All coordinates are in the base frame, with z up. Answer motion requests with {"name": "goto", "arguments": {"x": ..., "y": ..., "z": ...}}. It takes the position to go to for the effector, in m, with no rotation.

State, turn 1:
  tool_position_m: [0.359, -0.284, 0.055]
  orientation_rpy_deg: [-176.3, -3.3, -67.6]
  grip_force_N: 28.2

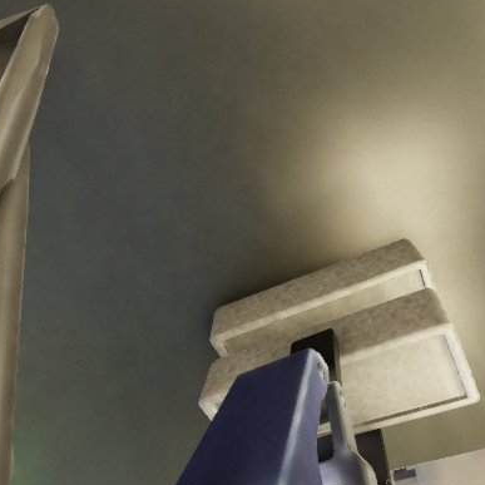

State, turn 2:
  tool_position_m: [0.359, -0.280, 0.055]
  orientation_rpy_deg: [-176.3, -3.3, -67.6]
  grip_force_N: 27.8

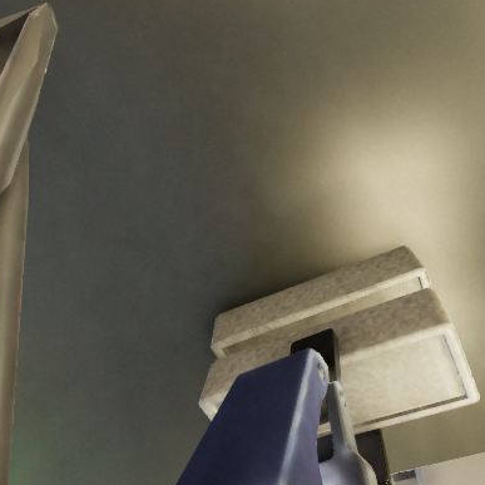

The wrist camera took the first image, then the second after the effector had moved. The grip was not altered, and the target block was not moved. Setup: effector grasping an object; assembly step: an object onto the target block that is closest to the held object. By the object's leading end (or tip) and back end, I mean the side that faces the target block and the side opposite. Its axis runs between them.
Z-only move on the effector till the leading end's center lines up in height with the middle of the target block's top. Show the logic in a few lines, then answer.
Now at [0.359, -0.280, 0.055]
Move by [0.000, 0.000, -0.011]
x: 0.359 + 0.000 = 0.359
y: -0.280 + 0.000 = -0.280
z: 0.055 - 0.011 = 0.044
=> {"name": "goto", "arguments": {"x": 0.359, "y": -0.280, "z": 0.044}}
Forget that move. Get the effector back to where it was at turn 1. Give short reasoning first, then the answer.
Now at [0.359, -0.280, 0.055]
Move by [0.000, -0.004, 0.000]
x: 0.359 + 0.000 = 0.359
y: -0.280 - 0.004 = -0.284
z: 0.055 + 0.000 = 0.055
=> {"name": "goto", "arguments": {"x": 0.359, "y": -0.284, "z": 0.055}}
